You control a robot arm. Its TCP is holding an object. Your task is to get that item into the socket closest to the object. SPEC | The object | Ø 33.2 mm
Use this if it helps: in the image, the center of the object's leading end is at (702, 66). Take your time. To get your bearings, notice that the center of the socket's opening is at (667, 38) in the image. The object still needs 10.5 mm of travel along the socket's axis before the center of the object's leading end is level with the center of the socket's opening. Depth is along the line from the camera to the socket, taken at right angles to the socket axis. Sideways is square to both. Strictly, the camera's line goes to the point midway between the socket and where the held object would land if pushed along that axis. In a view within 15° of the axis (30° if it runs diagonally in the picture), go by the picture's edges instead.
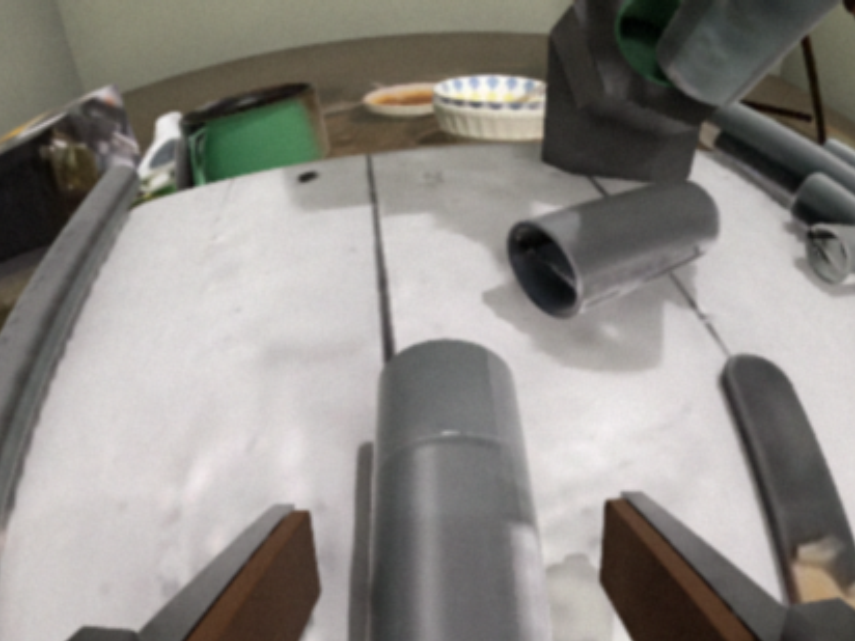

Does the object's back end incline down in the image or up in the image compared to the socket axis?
up

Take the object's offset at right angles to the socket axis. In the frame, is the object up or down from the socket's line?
It's down from the line in the frame.

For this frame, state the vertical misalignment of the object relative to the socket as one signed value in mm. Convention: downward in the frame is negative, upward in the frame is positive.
-13.9 mm
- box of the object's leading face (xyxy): [656, 30, 745, 105]
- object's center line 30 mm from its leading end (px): (742, 16)
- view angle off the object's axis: 47°
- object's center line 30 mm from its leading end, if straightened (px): (750, 49)
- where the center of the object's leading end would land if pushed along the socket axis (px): (688, 71)
